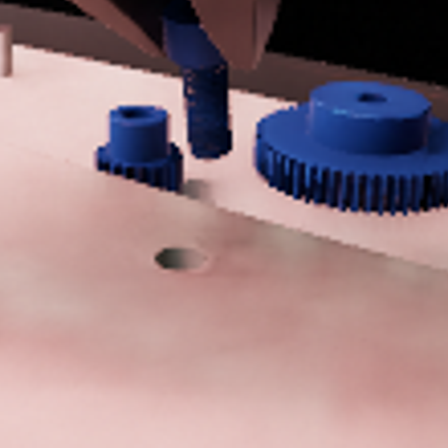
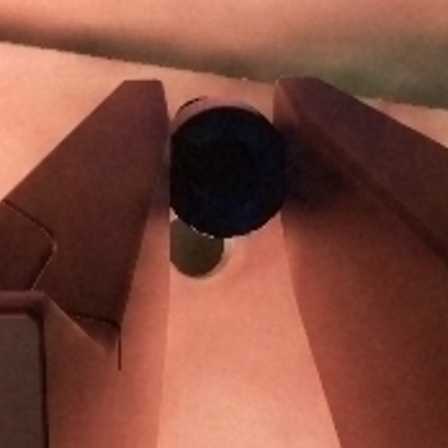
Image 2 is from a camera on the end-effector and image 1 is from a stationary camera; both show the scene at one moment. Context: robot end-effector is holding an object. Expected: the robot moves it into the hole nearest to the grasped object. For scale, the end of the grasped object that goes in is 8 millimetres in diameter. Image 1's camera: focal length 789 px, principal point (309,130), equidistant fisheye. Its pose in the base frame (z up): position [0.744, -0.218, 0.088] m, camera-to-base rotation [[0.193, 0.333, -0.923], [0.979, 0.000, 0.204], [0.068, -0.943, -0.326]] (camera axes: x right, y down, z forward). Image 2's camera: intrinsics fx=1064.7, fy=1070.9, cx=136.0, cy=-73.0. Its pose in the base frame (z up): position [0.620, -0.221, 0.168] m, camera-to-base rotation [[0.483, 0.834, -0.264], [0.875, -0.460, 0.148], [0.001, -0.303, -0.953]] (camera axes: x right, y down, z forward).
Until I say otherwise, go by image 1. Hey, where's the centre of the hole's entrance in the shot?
(180,258)
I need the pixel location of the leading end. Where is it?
(210,148)
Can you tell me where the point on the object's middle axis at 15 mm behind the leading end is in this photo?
(204,76)
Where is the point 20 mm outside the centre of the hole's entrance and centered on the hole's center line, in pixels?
(180,152)
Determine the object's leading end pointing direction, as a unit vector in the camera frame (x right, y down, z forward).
[0.00, 0.83, 0.55]
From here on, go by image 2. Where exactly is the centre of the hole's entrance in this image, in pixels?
(199,241)
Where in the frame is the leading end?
(203,130)
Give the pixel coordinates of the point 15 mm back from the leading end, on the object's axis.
(214,150)
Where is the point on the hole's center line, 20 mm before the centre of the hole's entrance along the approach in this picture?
(209,237)
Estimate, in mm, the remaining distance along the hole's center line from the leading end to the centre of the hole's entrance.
16.5 mm
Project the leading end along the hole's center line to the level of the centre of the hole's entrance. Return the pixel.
(196,145)
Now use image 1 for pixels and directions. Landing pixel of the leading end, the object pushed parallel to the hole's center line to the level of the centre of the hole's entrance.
(208,229)
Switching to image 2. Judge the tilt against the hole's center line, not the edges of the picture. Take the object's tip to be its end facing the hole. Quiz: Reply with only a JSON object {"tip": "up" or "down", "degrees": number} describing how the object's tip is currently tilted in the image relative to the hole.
{"tip": "up", "degrees": 15}
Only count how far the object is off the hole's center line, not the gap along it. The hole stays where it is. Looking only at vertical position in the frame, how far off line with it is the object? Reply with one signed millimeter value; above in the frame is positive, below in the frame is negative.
+12.6 mm
